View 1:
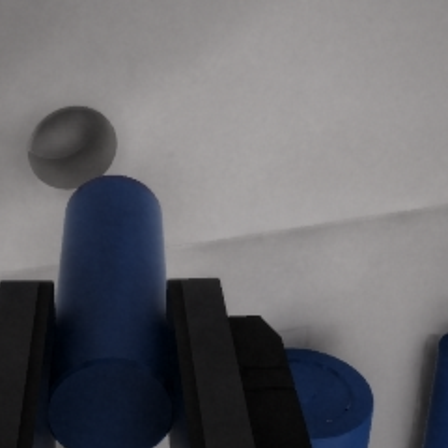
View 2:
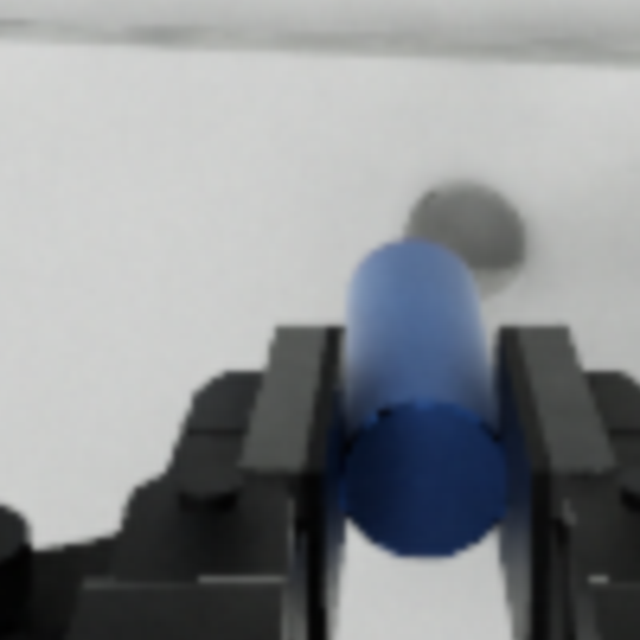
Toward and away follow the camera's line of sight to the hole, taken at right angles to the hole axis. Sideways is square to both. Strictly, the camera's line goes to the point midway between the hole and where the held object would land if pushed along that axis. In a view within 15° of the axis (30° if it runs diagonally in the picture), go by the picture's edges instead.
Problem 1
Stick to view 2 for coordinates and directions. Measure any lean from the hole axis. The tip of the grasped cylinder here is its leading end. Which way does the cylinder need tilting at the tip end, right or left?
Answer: Right
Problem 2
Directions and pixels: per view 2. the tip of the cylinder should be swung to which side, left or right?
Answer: right
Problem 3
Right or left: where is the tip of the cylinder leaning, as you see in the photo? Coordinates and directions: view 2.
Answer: left
